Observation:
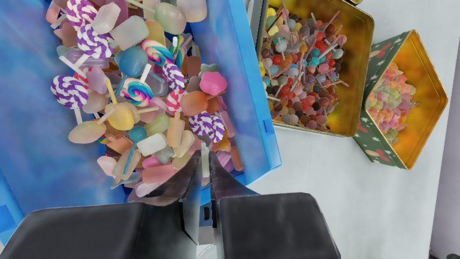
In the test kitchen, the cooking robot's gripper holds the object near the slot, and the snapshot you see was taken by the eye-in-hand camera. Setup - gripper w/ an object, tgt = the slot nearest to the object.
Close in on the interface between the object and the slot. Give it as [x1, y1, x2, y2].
[160, 130, 270, 240]
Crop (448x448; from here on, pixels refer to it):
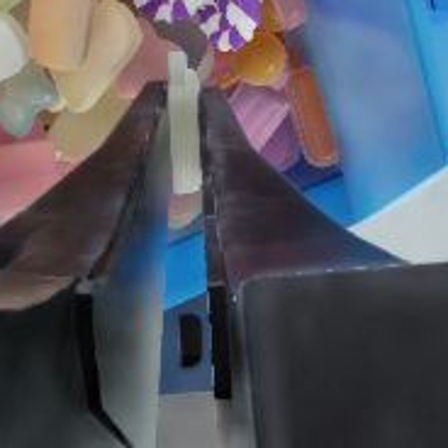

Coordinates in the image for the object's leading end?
(188, 182)

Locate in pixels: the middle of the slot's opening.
(190, 339)

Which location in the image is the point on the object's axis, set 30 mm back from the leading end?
(182, 64)

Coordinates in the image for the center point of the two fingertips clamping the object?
(183, 77)

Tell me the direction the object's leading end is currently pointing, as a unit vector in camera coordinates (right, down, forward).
[-0.02, 0.92, 0.39]

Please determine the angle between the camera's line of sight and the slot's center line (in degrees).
32 deg

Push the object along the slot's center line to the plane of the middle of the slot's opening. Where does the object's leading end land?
(196, 335)

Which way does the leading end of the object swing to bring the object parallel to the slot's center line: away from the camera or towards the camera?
Away
